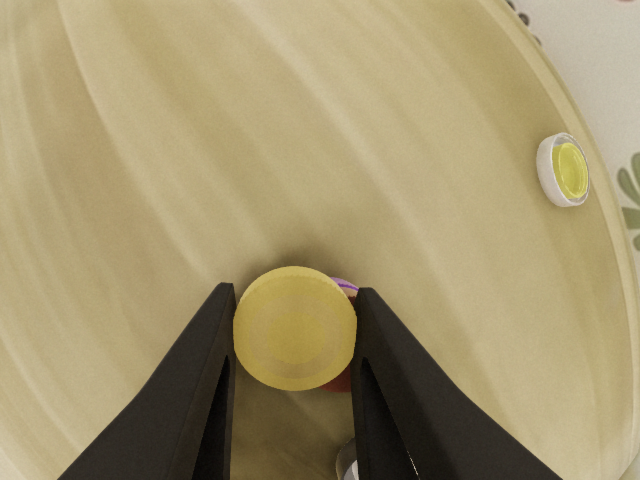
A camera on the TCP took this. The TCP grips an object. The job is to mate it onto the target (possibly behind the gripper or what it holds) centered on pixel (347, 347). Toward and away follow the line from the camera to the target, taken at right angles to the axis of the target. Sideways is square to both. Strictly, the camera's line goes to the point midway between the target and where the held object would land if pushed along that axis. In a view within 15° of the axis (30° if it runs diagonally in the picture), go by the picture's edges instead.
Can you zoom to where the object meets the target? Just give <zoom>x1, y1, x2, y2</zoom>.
<zoom>130, 100, 470, 440</zoom>
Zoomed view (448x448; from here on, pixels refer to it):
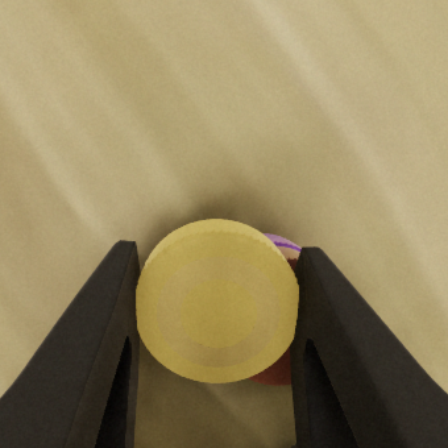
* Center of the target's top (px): (286, 326)
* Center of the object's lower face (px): (216, 293)
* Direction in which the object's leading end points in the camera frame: [-0.12, -0.11, 0.99]
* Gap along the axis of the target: 3 mm
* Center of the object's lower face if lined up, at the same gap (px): (288, 330)
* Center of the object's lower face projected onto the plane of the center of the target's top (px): (215, 289)
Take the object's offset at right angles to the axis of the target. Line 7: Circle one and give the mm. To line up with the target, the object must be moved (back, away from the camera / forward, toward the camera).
Back, away from the camera, 13 mm
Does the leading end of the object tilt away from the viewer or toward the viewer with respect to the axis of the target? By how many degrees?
Toward, 6 degrees
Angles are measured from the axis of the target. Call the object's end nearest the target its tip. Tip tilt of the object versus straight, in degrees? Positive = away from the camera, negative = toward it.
-6°
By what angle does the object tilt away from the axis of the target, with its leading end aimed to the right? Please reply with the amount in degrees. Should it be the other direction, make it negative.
2
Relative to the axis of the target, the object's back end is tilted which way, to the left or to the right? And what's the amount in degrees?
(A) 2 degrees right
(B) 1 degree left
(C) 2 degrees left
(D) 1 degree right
C
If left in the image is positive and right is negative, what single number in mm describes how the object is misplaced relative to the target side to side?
+10 mm
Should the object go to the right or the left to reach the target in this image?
The right
